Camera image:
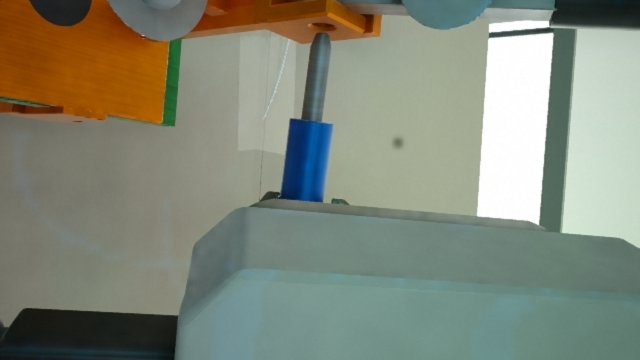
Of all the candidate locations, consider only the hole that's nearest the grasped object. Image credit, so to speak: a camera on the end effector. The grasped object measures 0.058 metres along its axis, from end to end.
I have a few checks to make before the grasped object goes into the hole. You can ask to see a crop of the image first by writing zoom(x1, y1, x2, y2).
zoom(230, 0, 370, 140)
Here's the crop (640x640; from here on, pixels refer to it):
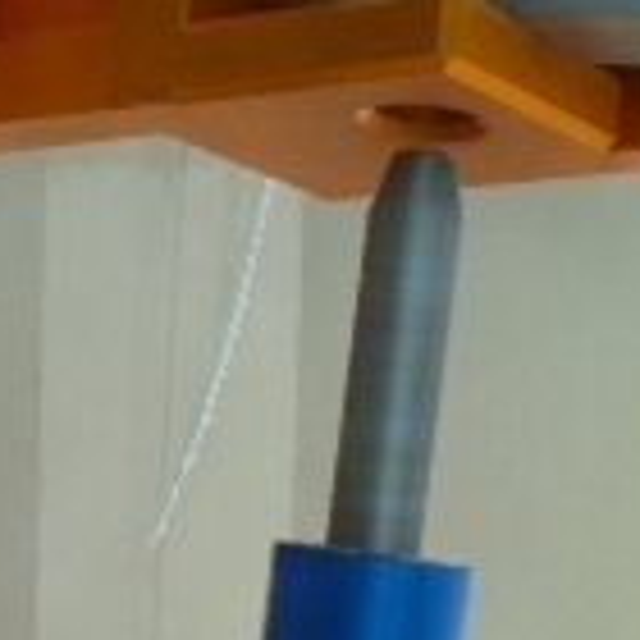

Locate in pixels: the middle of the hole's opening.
(424, 121)

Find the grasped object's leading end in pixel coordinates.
(425, 152)

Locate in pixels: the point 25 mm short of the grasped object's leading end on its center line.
(371, 562)

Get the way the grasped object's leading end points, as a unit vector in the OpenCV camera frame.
[0.13, -0.98, -0.12]

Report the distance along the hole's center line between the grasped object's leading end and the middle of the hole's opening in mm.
1.8 mm

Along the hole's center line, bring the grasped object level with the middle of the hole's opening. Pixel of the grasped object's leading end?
(427, 123)

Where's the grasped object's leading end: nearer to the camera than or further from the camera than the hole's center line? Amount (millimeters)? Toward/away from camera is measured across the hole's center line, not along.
further, 0.3 mm

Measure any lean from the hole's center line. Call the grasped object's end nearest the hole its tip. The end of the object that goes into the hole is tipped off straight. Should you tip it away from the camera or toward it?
away

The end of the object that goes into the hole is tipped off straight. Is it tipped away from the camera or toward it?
toward

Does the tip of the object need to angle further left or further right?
Further left
